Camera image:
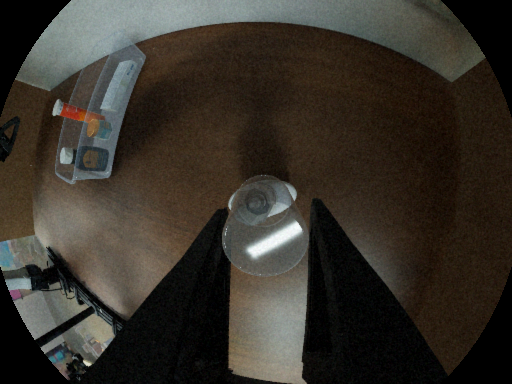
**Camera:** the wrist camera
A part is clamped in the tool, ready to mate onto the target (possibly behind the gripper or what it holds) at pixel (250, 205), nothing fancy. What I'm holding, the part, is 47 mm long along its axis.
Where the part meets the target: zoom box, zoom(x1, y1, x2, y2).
zoom(200, 180, 310, 290)
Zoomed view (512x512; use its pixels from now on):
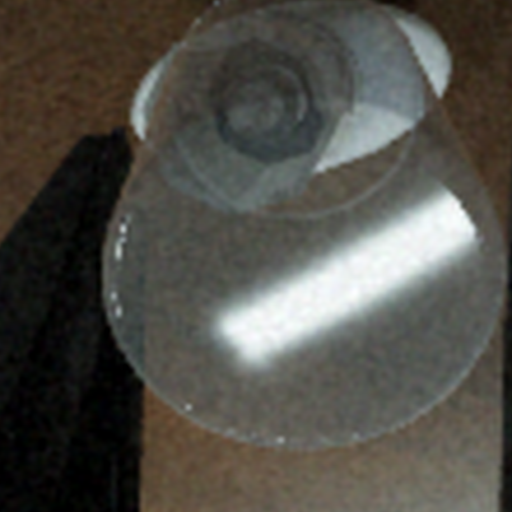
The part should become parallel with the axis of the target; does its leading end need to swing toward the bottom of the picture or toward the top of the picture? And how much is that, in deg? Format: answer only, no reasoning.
Down, 13°
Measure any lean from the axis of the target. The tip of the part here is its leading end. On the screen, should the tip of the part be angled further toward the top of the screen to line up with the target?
No
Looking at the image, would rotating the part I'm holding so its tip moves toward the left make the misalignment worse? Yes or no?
Yes
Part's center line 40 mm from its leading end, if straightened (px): (233, 148)
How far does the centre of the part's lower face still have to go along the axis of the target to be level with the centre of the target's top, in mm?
Can't tell exactly when looking along the axis: probably 1 to 13 mm. A side view would settle it.
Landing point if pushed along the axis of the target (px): (301, 98)
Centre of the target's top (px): (236, 119)
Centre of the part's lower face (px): (295, 103)
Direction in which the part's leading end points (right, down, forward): [0.02, -0.25, 0.97]
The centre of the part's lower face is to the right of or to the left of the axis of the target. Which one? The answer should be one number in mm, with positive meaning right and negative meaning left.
8.5
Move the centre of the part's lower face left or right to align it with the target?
Left
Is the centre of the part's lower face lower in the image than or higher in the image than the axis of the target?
Higher
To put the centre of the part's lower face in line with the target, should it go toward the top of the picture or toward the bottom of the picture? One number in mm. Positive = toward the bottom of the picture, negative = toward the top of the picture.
2.8
